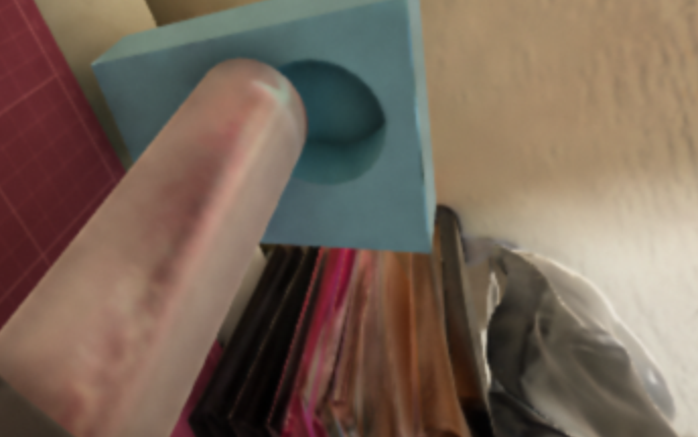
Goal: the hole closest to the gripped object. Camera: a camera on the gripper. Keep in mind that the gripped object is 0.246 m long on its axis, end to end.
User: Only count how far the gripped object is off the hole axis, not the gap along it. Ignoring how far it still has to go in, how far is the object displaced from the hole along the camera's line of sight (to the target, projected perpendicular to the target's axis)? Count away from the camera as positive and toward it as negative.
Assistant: +5.2 mm

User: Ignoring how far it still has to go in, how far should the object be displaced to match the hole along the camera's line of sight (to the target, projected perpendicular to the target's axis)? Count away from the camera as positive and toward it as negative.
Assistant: -5.2 mm

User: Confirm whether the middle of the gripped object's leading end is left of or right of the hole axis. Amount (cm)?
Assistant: left, 2.03 cm

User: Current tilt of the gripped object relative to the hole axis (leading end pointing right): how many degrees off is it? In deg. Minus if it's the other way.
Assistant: 1

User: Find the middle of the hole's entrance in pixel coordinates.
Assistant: (314, 126)

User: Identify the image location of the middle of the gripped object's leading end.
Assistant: (250, 117)

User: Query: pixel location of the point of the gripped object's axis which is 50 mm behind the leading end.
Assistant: (194, 208)

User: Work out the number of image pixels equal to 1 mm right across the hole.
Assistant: 3.1

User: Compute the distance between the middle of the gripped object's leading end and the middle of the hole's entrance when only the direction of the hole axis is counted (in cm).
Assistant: 0.21 cm

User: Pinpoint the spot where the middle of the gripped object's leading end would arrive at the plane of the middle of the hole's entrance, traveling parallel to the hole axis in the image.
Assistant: (252, 114)

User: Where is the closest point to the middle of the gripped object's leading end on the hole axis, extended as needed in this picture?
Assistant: (313, 130)
